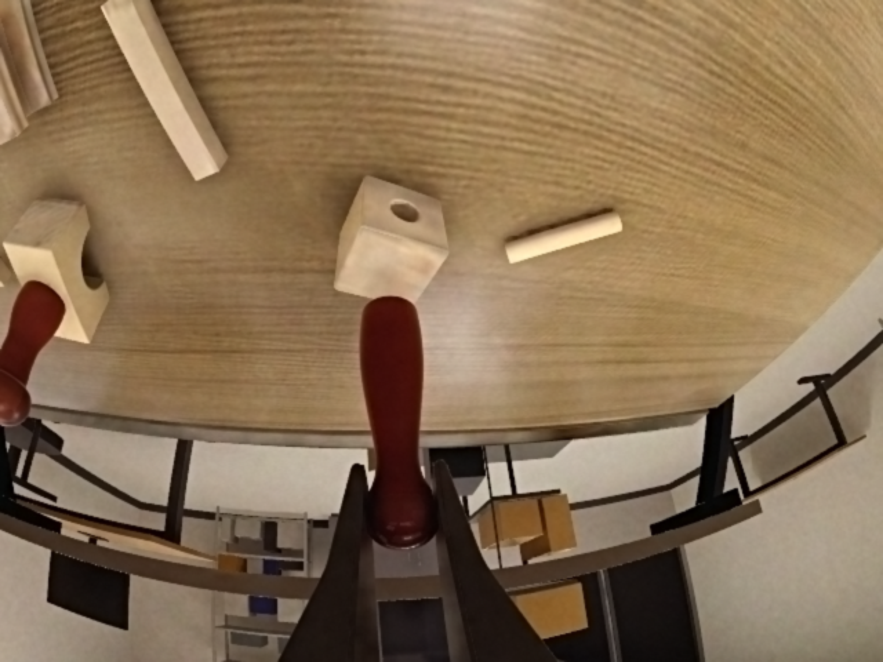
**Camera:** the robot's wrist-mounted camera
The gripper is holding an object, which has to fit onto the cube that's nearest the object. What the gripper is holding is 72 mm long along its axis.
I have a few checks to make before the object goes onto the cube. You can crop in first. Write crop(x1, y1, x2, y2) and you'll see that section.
crop(220, 170, 600, 550)
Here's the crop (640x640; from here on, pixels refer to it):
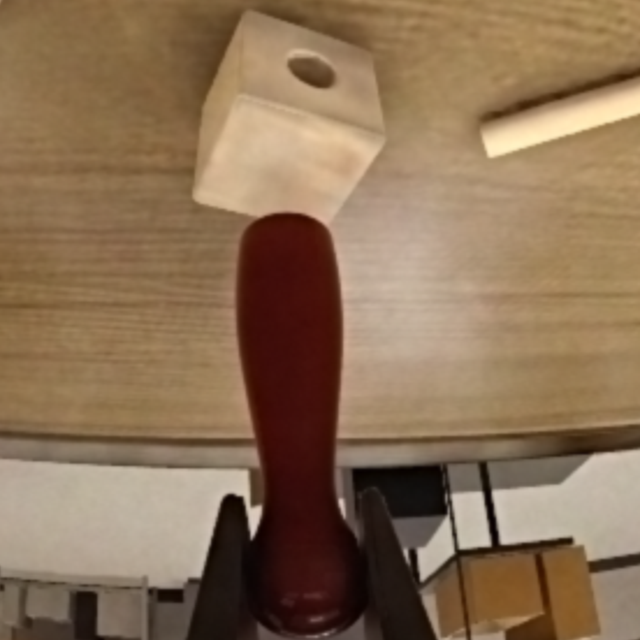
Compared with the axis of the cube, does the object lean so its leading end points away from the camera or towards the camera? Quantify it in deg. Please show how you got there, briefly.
If it were straight, the object would be seen about 51° from end-on
It's seen about 50° from end-on
Its tail end leans 51 - 50 = 1° towards the camera, so its leading end points away from the camera
Final answer: Away, 1°
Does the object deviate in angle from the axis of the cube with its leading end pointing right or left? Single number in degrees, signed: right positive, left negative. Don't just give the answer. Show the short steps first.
Leading end at (286, 241)
50 mm back along its center line: (298, 498)
If it were straight, that would be at (294, 500)
The difference has a component of 4.0 px right
At about 6.65 px/mm, that's 4.0 / 6.65 = 0.6 mm
Its tail end leans asin(0.6 / 50) = 1° that way, so its leading end points left
Final answer: -1
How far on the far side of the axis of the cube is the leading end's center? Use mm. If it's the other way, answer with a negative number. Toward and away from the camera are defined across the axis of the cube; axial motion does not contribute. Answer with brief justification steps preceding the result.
Leading end at (286, 241), cube at (285, 173)
Gap along the axis ≈ 10.5 mm
Pushed straight on, it lands at (285, 200)
Its miss has a component of 27.1 px away from the camera
Scale that way ≈ 3.55 px/mm
Offset = 27.1 / 3.55 = 7.6 mm
Final answer: 7.6
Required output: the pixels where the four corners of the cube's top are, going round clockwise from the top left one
(237, 96), (388, 142), (324, 236), (190, 203)
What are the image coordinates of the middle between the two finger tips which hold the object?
(307, 513)
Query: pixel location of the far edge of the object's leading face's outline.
(286, 270)
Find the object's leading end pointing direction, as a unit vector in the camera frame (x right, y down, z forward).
[-0.10, -0.79, 0.60]
